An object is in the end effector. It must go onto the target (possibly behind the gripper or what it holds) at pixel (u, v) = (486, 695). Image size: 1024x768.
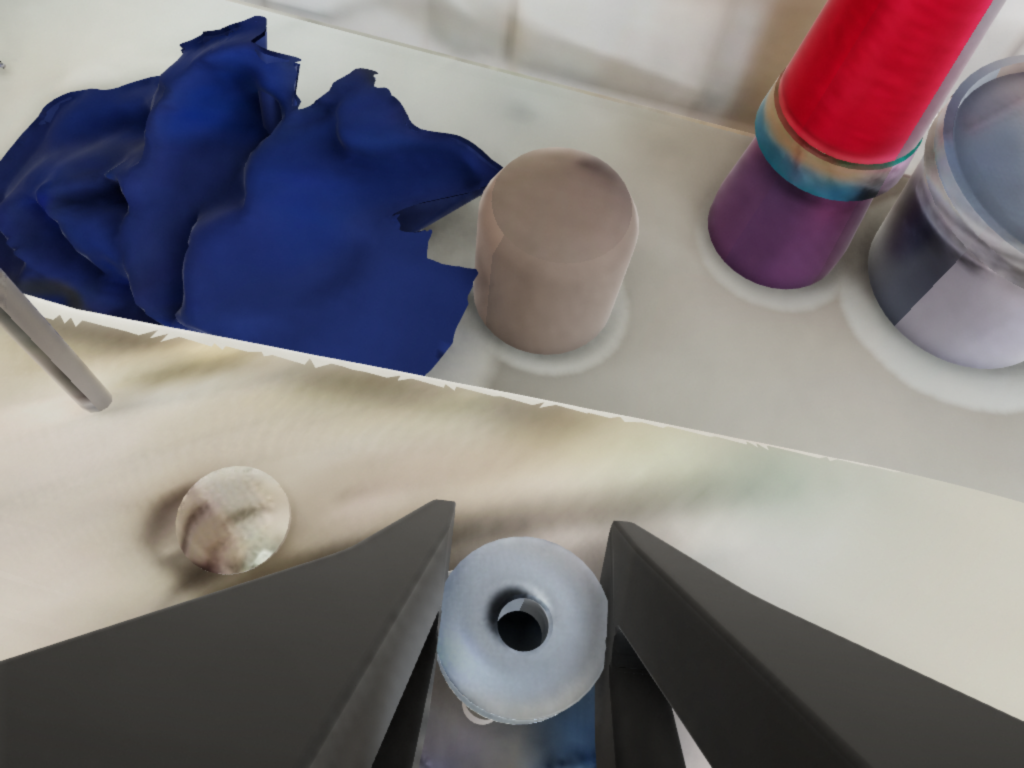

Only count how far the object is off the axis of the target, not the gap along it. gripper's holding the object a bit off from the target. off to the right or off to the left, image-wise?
to the right
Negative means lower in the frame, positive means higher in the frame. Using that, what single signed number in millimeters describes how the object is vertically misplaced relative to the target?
+7 mm
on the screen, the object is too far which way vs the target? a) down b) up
b
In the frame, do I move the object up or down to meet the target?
down
